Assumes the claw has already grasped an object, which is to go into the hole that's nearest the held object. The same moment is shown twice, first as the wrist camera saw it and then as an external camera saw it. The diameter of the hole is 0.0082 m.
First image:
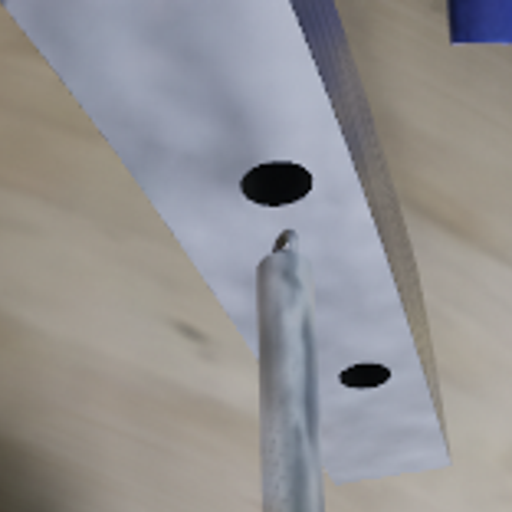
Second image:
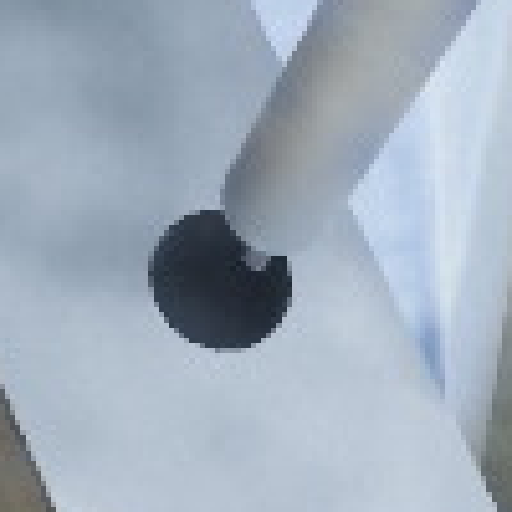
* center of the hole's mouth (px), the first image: (276, 184)
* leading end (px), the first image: (283, 234)
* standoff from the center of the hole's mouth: 8.3 mm
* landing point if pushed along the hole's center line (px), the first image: (276, 183)
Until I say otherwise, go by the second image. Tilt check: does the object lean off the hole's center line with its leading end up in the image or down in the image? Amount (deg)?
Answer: 1 degree down
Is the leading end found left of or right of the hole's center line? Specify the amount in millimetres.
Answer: 0.0 mm
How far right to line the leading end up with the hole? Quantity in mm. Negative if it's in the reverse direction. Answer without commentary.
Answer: 0.0
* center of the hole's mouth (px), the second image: (221, 279)
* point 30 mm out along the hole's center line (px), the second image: (372, 101)
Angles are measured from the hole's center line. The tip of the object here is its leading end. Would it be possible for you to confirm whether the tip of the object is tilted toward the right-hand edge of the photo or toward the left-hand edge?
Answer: It is tilted toward the right-hand edge.
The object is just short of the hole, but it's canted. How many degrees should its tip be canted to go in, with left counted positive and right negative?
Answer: +3°
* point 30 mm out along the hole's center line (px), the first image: (301, 391)
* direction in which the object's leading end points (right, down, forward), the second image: [-0.08, 0.42, 0.90]
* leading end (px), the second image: (257, 233)
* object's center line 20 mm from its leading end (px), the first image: (288, 375)
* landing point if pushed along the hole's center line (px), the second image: (220, 277)
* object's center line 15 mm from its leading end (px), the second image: (315, 138)
